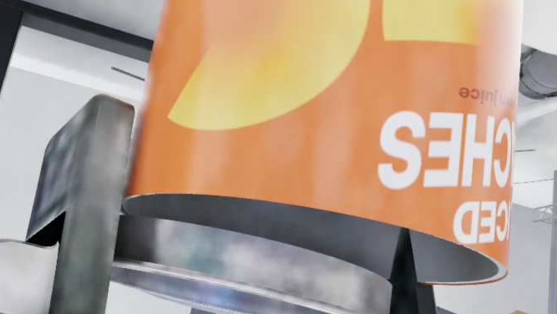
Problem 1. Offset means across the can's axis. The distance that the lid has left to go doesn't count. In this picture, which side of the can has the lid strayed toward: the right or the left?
It has strayed toward the left.
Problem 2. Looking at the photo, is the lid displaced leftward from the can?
Yes
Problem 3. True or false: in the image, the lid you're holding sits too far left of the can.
True
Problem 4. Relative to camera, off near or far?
Far
